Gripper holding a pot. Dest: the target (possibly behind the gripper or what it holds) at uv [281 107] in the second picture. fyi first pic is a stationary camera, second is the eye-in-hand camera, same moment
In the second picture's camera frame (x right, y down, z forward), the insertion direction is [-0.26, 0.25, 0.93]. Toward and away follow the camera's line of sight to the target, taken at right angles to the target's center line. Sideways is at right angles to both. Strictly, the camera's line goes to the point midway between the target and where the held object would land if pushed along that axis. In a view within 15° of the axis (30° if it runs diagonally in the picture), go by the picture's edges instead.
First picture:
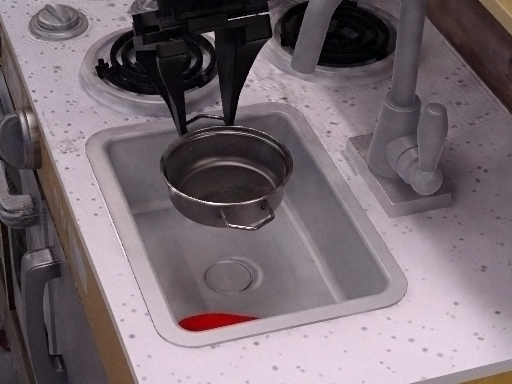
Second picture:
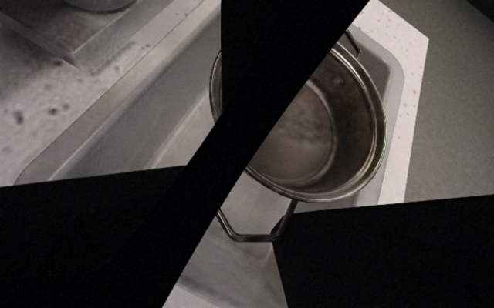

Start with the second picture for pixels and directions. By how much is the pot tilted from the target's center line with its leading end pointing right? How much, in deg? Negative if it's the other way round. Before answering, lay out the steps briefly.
Leading end at (282, 124)
30 mm back along its center line: (309, 100)
If it were straight, that would be at (309, 99)
The difference has a component of 1.2 px right
At about 1.97 px/mm, that's 1.2 / 1.97 = 0.6 mm
Its rear end leans asin(0.6 / 30) = 1° that way, so its leading end points left
Answer: -1
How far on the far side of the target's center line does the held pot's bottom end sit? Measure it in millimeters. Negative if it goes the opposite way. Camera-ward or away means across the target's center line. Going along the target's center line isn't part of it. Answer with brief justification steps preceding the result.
The second picture: leading end at (282, 124), target at (281, 107)
The first picture: leading end at (226, 195), target at (238, 209)
Let g be the gap along the axis, d the offset away from the second picture's camera, and s the offset to the right in the second picture
s ≈ 8.4 mm
In the second picture it looks -7.2 mm out along the axis: 0.63 g + 0.77 d - 0.04 s = -7.2
In the first picture it looks 10.6 mm out along the axis: 0.78 g - 0.63 d - 0.06 s = 10.6
Solving: g = 4.2 mm, d = -12.4 mm
Answer: -12.4
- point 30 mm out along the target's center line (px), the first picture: (239, 178)
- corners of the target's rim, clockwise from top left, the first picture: (99, 139), (285, 108), (397, 289), (181, 335)
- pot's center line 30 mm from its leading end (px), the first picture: (226, 163)
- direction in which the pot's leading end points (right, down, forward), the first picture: [-0.01, 0.79, 0.62]
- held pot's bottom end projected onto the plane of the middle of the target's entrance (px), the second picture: (279, 126)
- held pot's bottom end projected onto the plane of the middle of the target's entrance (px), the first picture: (226, 199)
